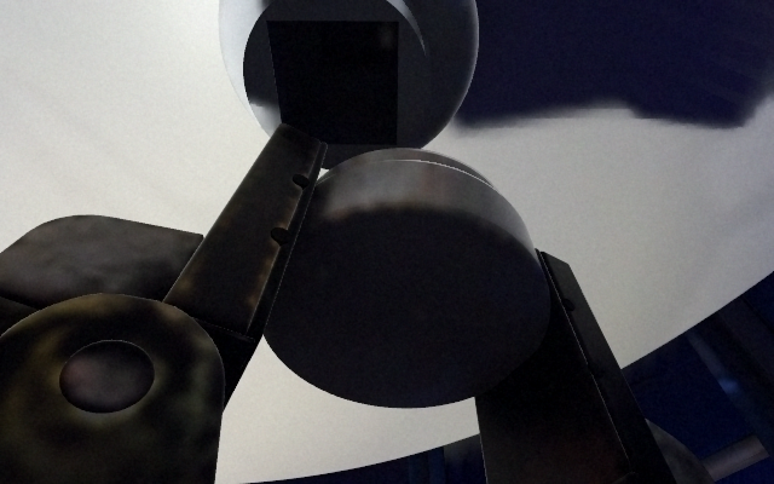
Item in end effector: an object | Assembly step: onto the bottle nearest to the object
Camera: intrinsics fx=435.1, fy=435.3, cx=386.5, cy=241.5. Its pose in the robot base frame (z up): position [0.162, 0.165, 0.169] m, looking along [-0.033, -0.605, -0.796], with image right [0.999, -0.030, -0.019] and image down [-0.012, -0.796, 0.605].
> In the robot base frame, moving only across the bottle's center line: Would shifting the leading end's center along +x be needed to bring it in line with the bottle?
no

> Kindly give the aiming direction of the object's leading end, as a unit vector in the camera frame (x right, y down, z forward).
[0.04, -0.60, 0.80]

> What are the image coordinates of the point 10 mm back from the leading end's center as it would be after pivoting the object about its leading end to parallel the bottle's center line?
(403, 292)

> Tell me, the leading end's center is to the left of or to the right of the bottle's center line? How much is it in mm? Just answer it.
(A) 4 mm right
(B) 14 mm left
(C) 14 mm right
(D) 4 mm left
C

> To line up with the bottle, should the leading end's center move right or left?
left

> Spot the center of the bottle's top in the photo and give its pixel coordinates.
(336, 88)

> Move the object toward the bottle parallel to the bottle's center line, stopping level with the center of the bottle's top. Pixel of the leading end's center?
(401, 190)

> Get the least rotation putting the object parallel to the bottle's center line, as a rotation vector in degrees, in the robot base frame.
[0, 1, 0]

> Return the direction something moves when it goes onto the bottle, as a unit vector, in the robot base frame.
[0.00, 0.00, -1.00]

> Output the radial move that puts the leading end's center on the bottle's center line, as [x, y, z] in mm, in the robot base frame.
[-11.0, 20.5, 0.0]

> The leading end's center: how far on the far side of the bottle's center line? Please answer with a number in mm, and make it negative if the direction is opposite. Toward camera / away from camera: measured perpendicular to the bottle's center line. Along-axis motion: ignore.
19

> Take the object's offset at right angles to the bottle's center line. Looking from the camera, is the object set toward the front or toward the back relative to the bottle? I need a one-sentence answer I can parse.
It is set toward the back.

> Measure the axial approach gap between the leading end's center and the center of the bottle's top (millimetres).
19

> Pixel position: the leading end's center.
(402, 249)

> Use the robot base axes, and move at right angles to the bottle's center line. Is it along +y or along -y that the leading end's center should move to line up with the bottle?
+y

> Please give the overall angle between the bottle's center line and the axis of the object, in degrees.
1.2
